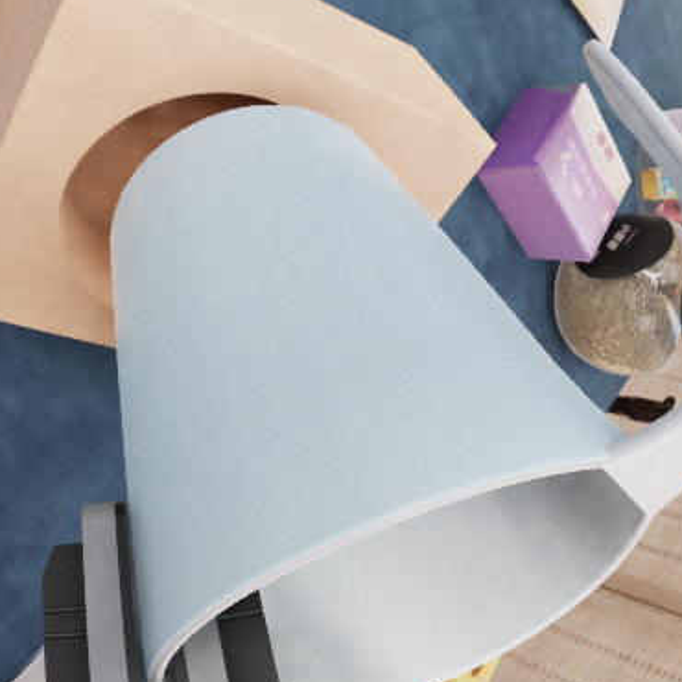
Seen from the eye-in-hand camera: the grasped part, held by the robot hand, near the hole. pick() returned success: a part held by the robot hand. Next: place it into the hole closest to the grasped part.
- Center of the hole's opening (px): (204, 221)
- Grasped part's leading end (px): (249, 225)
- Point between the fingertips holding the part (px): (148, 562)
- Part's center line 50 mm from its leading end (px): (315, 383)
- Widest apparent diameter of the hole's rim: 291 px
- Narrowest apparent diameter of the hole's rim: 226 px
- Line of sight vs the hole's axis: 39°
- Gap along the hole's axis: 8.3 mm
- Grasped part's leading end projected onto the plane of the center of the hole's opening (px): (242, 204)
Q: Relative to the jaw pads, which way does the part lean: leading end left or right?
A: Left
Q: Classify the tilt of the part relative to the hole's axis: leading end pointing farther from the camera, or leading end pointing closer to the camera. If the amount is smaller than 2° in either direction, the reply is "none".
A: none
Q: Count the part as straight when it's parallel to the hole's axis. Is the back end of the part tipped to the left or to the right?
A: right
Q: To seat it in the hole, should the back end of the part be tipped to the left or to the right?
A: left
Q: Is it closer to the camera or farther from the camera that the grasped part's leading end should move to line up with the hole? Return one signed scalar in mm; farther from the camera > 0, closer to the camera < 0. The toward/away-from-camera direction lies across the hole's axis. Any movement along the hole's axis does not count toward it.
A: 1.8
